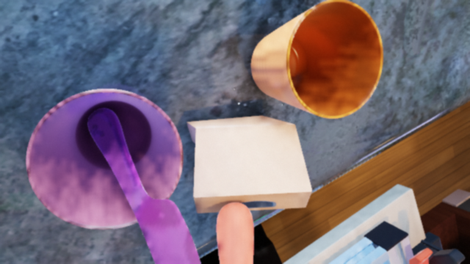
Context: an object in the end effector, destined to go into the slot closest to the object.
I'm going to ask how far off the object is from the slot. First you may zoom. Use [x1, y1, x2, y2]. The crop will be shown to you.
[140, 114, 290, 264]
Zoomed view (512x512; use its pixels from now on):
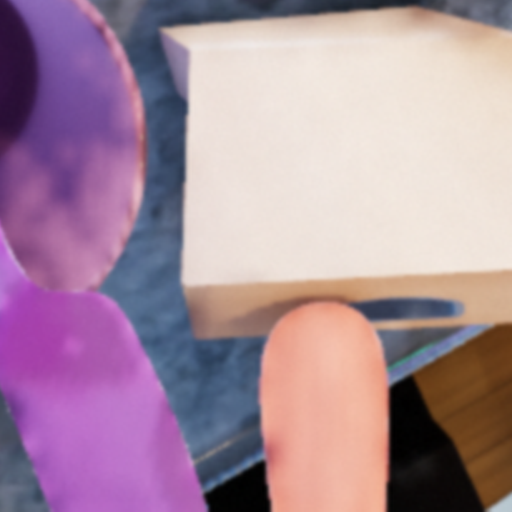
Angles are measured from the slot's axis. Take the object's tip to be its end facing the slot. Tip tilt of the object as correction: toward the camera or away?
As correction, the tip should be tilted 3° toward the camera.
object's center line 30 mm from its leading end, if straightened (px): (333,471)
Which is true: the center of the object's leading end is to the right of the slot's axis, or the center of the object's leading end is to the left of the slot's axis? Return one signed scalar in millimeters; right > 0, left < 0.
-13
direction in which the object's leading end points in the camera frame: [-0.04, -0.71, 0.70]
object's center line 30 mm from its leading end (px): (330,467)
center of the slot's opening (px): (394,309)
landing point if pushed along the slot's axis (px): (322,301)
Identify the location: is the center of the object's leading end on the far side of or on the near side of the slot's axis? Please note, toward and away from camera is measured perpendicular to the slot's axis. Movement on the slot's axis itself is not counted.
near side
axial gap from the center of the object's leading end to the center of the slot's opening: 1 mm
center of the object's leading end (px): (322,308)
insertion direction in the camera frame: [-0.06, -0.75, 0.66]
